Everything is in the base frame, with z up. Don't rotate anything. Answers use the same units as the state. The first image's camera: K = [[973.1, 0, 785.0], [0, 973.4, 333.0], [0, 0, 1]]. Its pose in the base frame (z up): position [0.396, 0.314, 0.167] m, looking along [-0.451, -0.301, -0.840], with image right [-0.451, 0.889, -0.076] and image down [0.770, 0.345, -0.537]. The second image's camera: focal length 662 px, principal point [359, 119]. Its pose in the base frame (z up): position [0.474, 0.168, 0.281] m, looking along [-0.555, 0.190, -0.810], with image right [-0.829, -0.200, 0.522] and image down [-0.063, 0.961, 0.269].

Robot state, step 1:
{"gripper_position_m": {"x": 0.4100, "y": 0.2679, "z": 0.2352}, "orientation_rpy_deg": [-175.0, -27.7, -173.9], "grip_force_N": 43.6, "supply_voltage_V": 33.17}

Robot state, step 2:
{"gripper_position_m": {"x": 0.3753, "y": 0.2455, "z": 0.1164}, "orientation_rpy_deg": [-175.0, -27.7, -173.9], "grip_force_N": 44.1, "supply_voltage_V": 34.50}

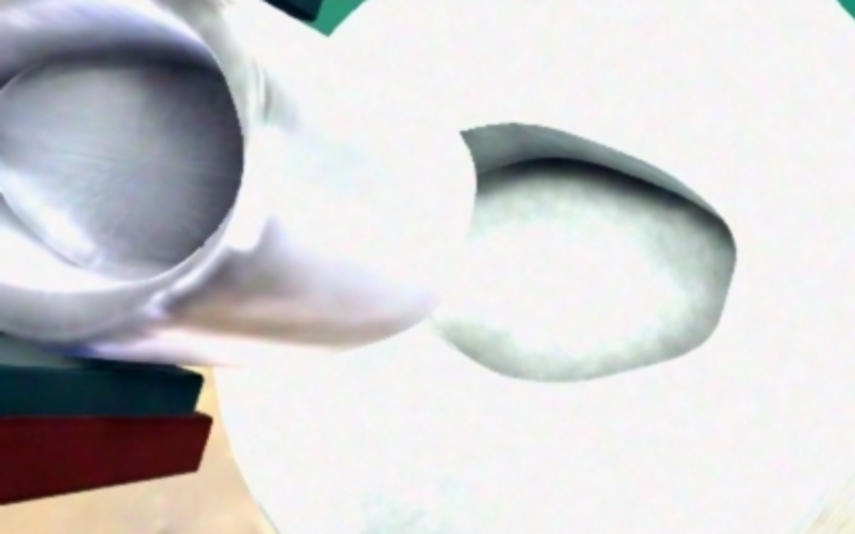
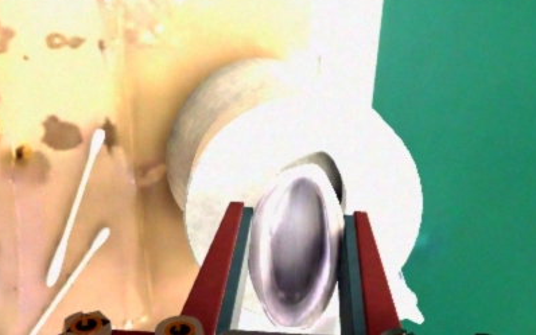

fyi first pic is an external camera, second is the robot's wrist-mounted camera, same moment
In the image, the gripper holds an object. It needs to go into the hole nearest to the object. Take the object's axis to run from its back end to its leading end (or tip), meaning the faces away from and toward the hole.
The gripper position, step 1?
{"x": 0.4100, "y": 0.2679, "z": 0.2352}
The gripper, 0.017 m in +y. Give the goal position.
{"x": 0.3753, "y": 0.2625, "z": 0.1164}
